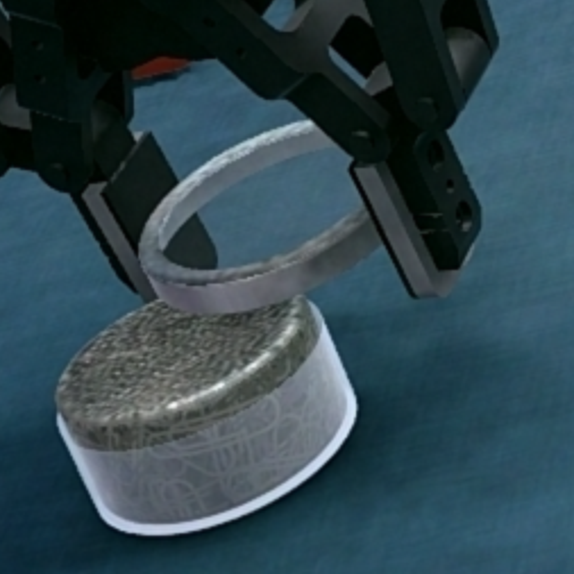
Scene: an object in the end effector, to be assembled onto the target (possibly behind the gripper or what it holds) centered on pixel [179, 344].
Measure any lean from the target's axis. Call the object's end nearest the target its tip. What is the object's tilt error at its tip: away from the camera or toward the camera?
The tip is off by 4° away from the camera.
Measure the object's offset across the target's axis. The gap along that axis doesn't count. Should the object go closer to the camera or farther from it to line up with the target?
Closer
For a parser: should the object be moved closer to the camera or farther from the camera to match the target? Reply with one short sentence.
It should be moved closer to the camera.
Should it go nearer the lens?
Yes
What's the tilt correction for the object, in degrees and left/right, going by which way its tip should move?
3° left
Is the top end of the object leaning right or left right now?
Left
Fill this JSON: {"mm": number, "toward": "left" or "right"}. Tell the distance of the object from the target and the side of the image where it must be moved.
{"mm": 30.5, "toward": "left"}
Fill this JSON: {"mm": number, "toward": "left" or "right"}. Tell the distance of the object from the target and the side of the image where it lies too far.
{"mm": 30.5, "toward": "right"}
